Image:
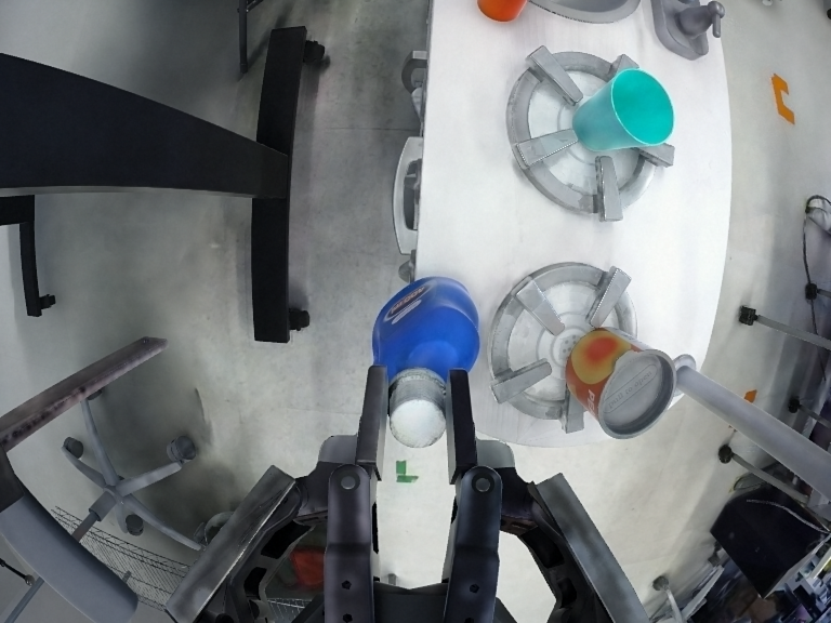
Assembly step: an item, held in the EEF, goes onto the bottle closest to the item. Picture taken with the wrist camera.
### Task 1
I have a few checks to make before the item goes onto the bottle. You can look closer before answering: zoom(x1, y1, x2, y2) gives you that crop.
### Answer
zoom(350, 320, 460, 430)
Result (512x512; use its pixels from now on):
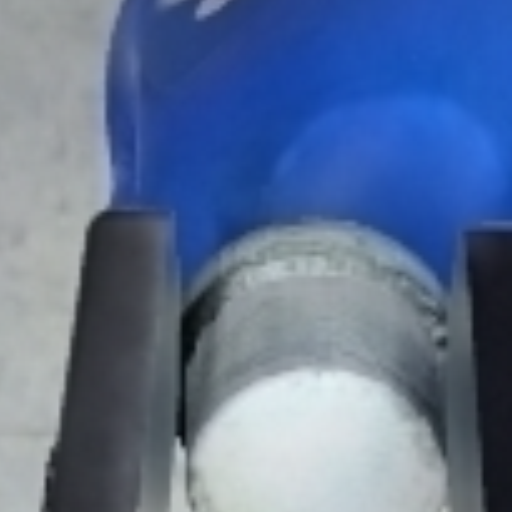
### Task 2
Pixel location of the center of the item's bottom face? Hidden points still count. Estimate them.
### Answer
(314, 353)
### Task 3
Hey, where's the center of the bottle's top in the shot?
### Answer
(359, 259)
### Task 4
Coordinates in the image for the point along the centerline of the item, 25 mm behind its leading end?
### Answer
(317, 489)
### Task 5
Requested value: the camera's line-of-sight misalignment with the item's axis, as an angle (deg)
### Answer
24 degrees
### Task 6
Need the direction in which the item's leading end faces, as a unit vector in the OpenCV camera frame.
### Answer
[0.00, -0.18, 0.98]
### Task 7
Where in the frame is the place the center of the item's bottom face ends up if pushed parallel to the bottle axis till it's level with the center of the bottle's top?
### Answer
(309, 256)
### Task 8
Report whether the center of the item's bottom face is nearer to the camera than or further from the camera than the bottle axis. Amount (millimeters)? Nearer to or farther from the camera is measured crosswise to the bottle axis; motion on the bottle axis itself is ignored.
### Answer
nearer, 1 mm
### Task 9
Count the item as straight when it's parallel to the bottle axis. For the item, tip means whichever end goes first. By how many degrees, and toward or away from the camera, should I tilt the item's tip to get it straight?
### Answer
4 degrees, toward the camera.
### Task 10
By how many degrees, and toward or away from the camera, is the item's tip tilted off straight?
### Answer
4 degrees, away from the camera.
